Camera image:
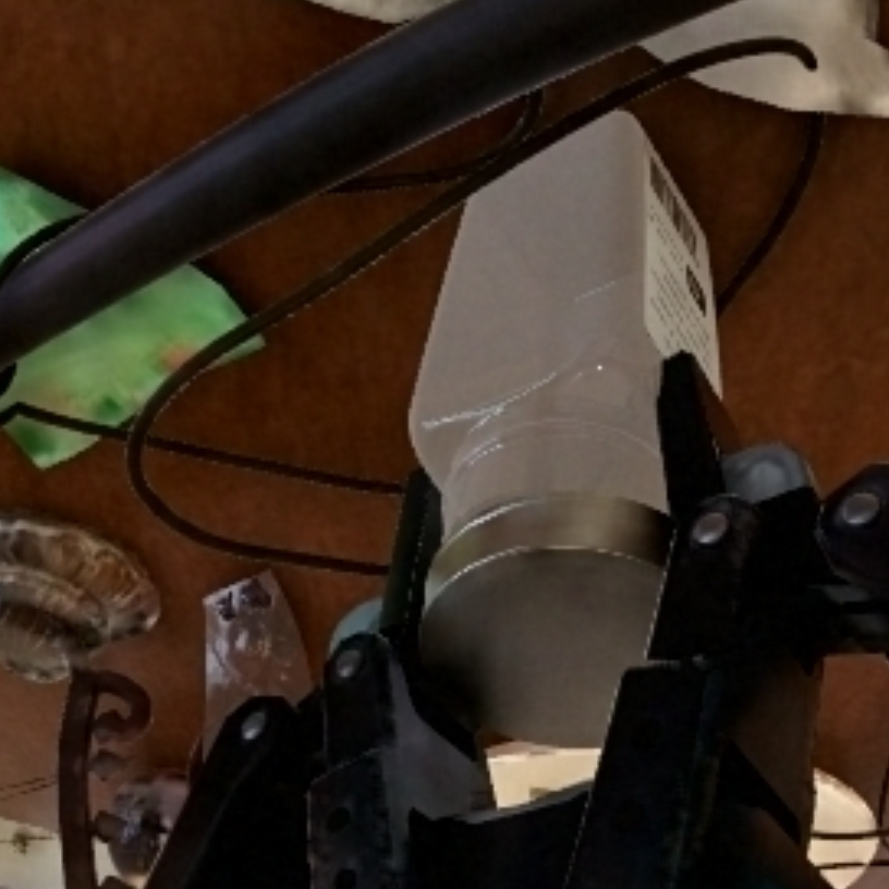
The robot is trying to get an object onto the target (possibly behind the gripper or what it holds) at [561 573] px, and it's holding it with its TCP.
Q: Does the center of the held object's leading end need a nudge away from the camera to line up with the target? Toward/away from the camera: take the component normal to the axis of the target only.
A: no
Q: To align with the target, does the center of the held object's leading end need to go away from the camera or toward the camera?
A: toward
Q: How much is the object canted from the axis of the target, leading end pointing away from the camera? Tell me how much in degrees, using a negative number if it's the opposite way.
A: 6
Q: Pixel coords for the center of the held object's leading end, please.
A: (576, 606)
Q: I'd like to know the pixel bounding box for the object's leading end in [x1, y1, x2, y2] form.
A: [427, 487, 728, 701]
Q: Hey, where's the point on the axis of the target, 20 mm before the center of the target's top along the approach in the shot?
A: (553, 686)
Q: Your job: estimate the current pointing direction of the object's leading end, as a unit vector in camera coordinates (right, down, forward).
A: [0.11, -0.59, 0.80]
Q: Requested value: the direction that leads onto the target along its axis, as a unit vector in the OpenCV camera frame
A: [0.09, -0.67, 0.73]
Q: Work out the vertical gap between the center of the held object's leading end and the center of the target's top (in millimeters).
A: 3.9 mm
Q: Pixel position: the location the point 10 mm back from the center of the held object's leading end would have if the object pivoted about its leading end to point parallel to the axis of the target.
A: (573, 662)
